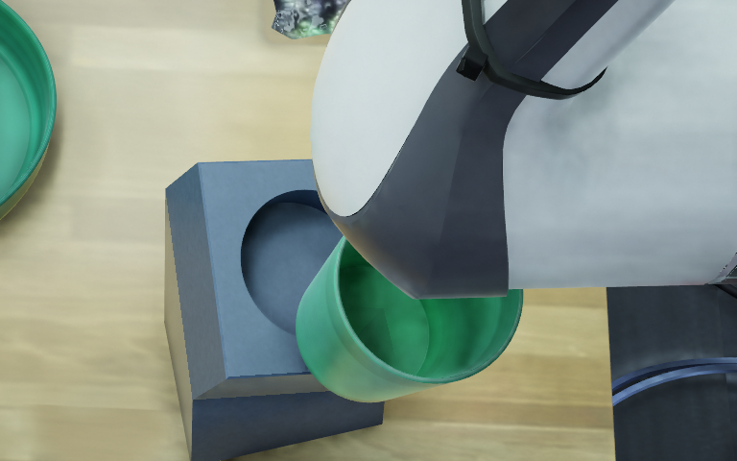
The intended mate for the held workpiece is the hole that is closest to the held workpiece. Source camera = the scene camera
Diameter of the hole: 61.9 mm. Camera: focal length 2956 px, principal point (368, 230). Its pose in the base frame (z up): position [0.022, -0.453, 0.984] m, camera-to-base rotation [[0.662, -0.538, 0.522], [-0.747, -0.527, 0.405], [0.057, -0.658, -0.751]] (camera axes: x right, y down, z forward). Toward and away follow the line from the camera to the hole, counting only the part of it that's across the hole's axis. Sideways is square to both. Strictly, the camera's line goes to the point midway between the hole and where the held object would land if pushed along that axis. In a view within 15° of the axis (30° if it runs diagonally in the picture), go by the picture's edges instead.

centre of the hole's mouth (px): (313, 264)
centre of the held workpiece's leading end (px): (363, 332)
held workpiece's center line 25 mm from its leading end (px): (382, 318)
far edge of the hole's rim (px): (371, 228)
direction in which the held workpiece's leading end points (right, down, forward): [-0.29, 0.24, 0.93]
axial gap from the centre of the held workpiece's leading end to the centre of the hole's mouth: 6.4 mm
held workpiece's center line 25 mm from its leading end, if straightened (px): (388, 317)
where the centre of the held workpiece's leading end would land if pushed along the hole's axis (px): (357, 336)
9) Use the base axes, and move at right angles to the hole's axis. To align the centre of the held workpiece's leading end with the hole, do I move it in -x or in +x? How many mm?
3.9 mm +x
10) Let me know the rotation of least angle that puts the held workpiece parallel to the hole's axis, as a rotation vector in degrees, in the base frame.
[3, 5, 3]
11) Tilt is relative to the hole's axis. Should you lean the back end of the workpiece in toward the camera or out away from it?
away
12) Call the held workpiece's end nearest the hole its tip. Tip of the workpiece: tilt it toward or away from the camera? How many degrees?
Toward, 6°
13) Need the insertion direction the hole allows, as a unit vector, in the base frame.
[0.06, 0.52, -0.85]
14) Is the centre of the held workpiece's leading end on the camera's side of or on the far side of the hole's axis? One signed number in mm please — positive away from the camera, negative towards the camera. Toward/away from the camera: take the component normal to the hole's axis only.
0.0
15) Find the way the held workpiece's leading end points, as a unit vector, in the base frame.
[0.16, 0.47, -0.87]
